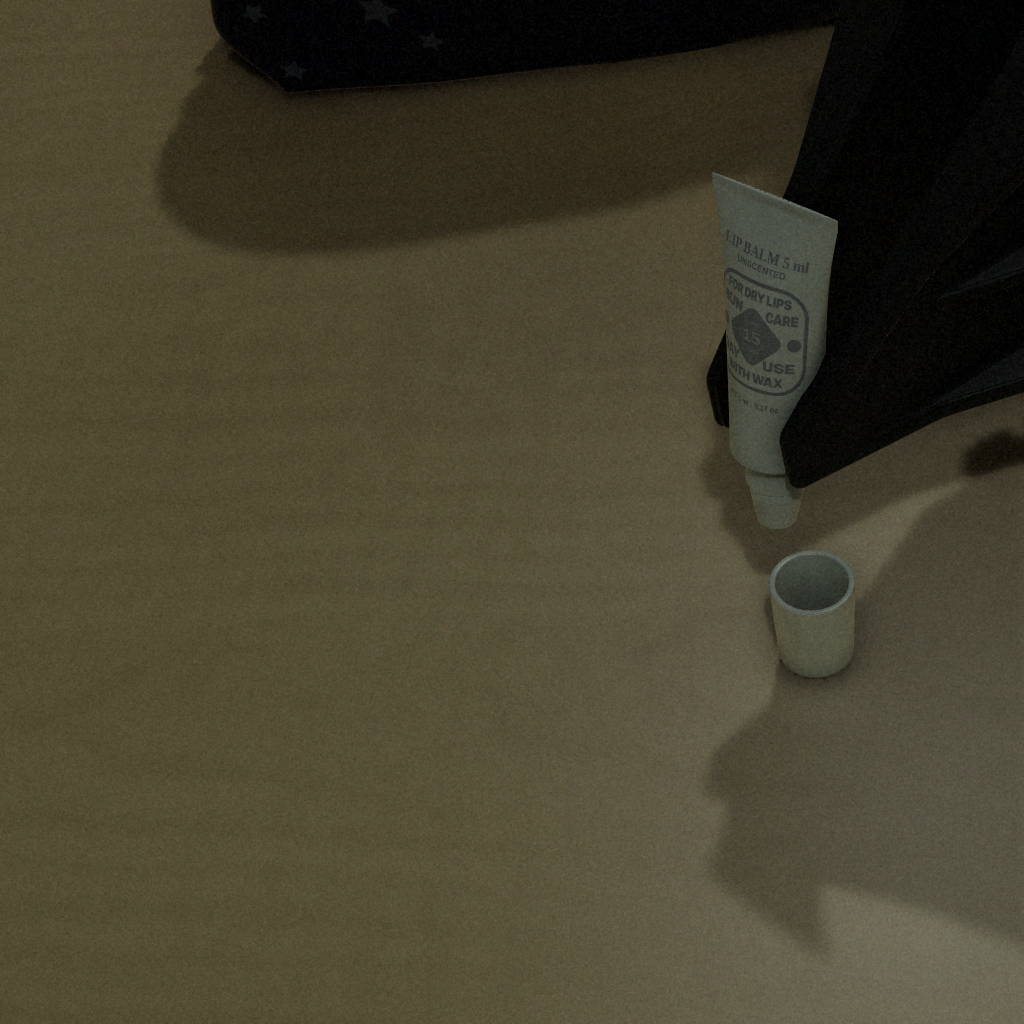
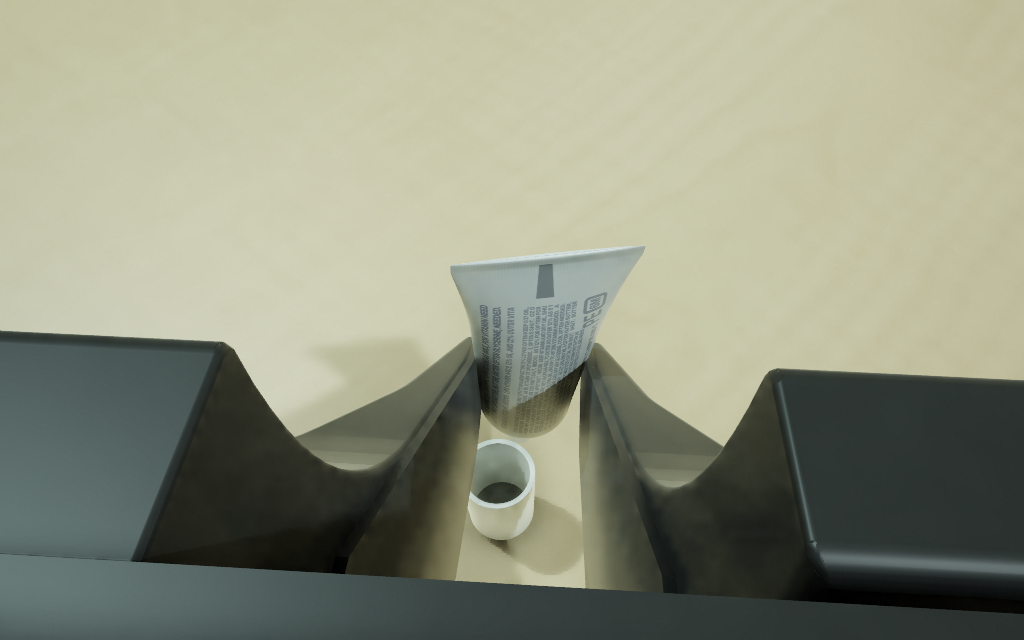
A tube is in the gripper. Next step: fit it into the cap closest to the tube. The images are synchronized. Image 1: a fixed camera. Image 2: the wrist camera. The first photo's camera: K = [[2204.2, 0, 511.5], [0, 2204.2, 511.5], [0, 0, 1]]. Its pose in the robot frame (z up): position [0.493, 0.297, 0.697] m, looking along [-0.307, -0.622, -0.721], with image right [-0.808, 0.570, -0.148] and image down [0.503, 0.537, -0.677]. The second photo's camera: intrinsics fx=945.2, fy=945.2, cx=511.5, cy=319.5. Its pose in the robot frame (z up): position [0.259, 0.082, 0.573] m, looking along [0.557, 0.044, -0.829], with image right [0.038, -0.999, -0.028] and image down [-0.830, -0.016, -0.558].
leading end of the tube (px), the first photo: [777, 519]
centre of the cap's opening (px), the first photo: [811, 582]
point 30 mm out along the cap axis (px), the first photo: [802, 463]
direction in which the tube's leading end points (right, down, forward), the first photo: [0.08, 0.78, 0.62]
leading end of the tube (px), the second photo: [520, 426]
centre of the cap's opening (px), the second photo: [497, 473]
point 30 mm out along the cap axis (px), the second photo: [490, 398]
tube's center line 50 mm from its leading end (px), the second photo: [539, 305]
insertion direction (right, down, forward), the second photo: [0.03, 0.56, 0.83]
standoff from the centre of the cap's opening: 1.47 cm
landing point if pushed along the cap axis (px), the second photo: [521, 460]
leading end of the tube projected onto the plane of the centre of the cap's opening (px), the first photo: [782, 575]
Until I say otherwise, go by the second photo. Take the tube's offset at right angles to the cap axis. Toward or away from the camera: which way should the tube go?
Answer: Toward the camera
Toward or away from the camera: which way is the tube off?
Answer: Away from the camera
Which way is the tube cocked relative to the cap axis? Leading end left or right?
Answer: left
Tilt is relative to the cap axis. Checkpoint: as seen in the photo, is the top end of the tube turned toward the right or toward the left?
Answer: right
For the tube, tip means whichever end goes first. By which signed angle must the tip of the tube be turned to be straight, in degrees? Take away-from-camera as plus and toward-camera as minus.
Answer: -8.3°
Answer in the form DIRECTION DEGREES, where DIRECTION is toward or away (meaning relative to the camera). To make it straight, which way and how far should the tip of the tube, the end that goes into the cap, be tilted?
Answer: toward 8.3
